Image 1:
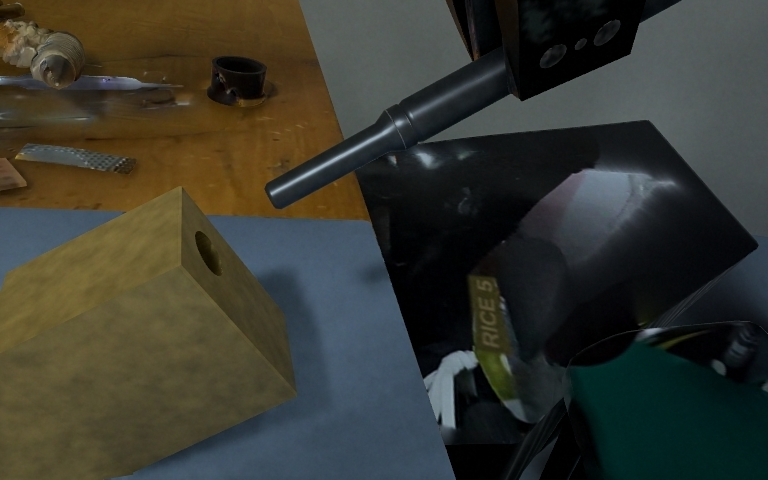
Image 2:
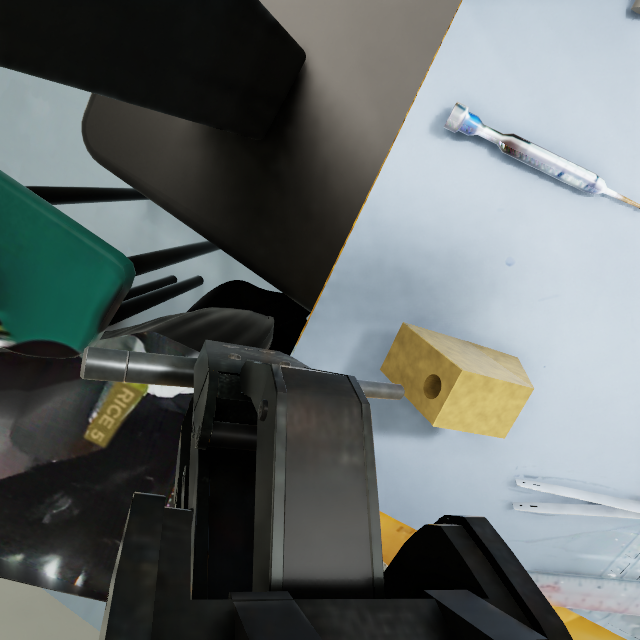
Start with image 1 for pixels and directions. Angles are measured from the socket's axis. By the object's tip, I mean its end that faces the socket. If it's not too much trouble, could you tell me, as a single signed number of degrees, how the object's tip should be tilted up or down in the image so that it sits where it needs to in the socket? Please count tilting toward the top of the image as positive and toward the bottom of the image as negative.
+2°
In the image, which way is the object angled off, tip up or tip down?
Tip down
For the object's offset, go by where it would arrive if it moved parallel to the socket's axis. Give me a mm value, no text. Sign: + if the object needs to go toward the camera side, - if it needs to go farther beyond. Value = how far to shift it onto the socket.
1.9
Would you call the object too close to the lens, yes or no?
No
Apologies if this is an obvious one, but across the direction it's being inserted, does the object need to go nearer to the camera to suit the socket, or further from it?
nearer
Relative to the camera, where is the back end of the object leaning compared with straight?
Away from the camera
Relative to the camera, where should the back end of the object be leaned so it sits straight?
Toward the camera
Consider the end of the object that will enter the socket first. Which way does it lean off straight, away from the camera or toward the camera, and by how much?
Toward the camera, 6°
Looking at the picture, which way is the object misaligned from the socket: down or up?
Up
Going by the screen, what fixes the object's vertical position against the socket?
Bring it lower
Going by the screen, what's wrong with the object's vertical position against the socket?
It's high
